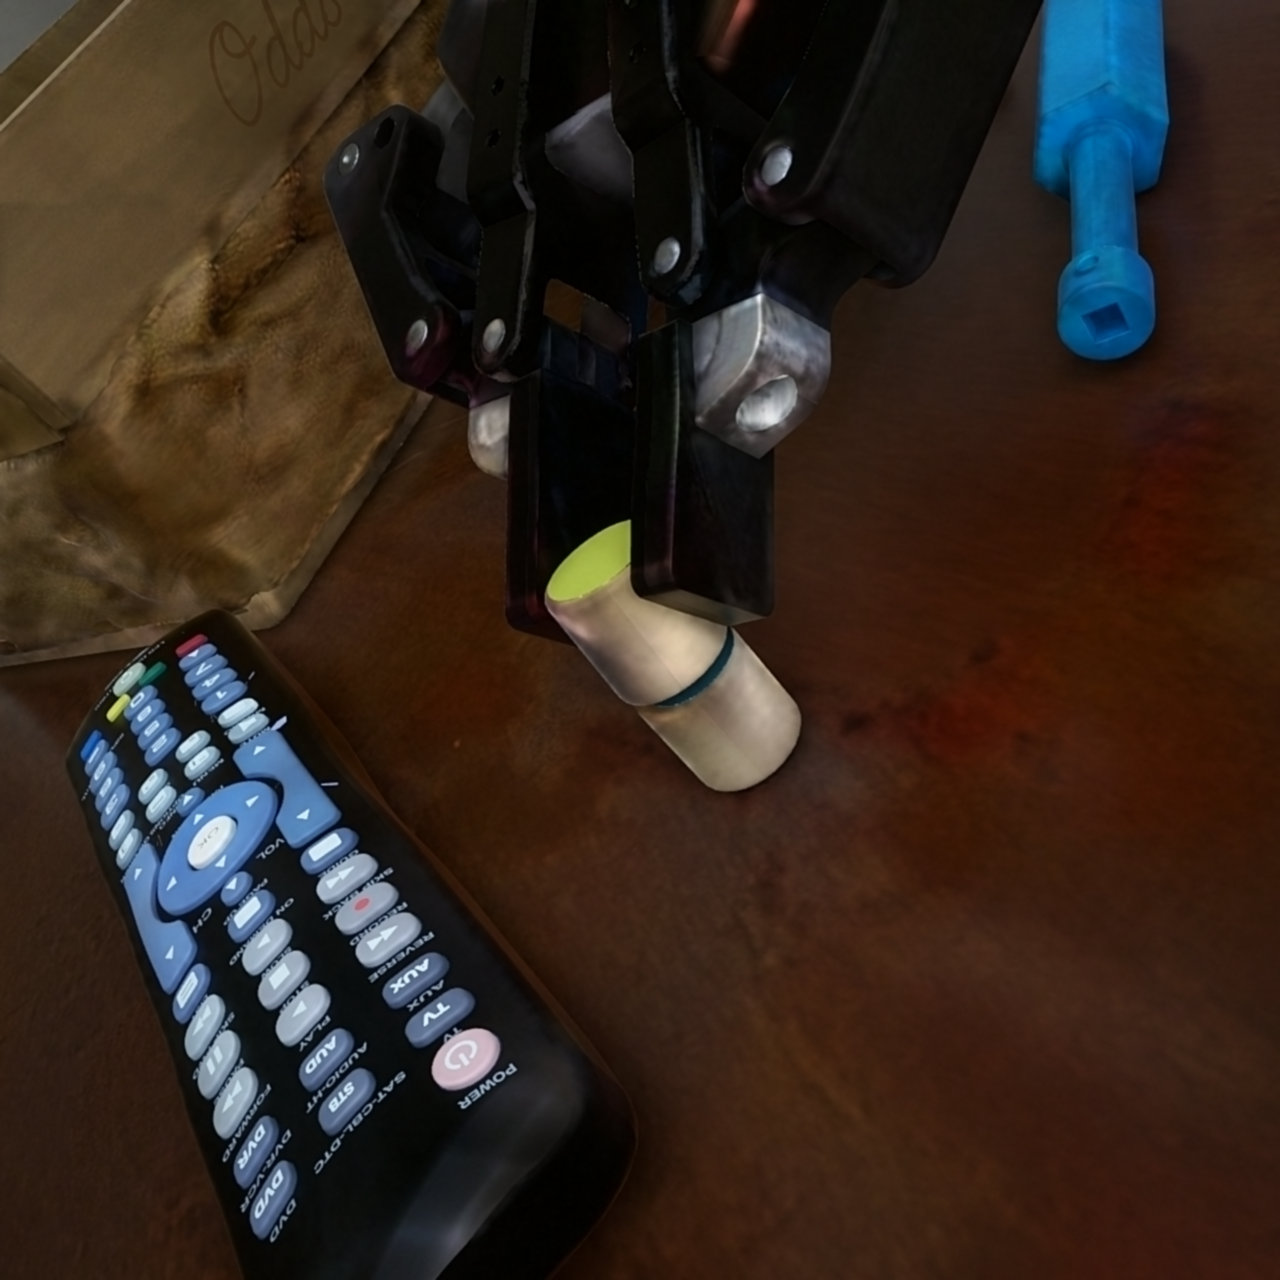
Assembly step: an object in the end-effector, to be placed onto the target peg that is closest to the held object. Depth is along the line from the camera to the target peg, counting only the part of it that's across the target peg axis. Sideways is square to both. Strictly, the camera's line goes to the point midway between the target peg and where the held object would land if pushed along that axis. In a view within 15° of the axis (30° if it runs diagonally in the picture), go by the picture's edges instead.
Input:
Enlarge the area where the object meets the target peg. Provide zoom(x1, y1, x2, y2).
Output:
zoom(540, 540, 770, 770)
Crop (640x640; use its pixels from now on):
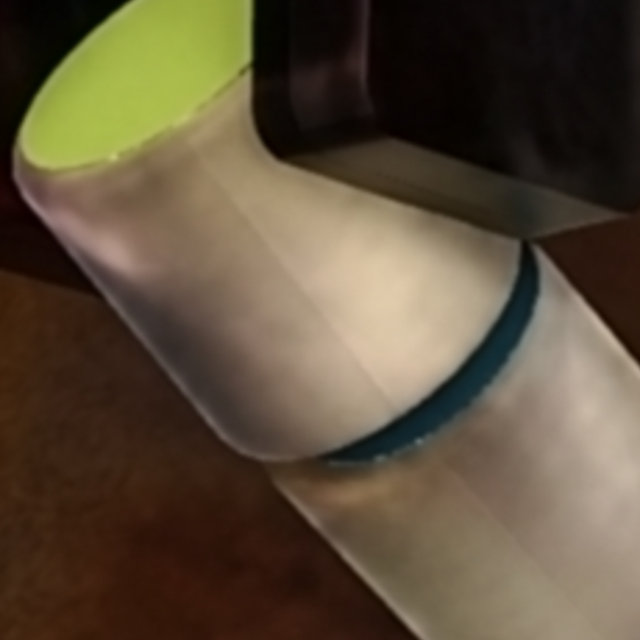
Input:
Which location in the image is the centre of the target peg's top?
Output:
(392, 350)
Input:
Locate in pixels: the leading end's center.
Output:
(373, 336)
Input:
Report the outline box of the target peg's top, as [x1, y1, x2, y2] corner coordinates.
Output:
[247, 214, 541, 490]
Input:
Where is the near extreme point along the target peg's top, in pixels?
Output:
(460, 426)
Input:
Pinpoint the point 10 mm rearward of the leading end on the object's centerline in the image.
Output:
(264, 196)
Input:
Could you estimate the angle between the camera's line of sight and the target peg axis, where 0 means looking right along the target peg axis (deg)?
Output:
56 degrees
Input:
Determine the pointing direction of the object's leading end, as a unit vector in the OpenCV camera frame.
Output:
[0.55, 0.70, 0.44]
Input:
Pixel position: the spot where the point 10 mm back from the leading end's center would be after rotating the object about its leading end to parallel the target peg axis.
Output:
(261, 210)
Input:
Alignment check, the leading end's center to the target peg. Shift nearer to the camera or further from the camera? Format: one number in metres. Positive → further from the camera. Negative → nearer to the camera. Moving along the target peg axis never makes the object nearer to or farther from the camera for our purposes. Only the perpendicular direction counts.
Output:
0.001
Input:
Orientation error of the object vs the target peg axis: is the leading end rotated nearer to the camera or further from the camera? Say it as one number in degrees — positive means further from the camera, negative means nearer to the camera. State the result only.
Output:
-6
